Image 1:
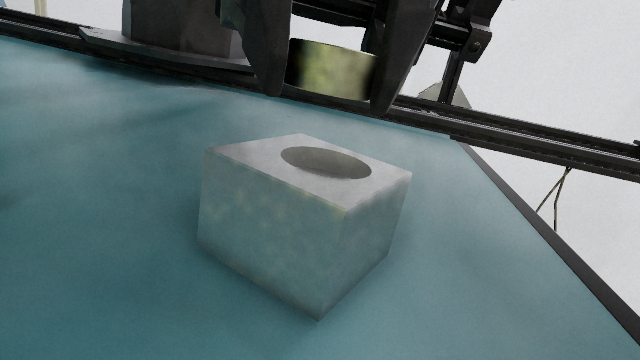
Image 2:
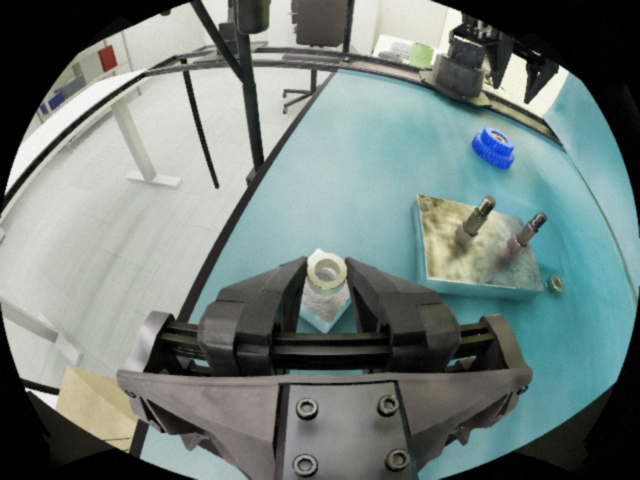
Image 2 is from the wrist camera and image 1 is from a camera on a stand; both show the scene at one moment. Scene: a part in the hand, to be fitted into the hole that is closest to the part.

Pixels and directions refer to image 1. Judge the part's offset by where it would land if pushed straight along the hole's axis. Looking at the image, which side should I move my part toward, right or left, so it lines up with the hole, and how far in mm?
Right, 4.2 mm

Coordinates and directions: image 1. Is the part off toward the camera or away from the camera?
away from the camera

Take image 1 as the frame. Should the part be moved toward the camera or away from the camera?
toward the camera

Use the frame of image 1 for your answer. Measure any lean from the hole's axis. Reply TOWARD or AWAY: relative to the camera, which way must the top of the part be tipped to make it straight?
TOWARD
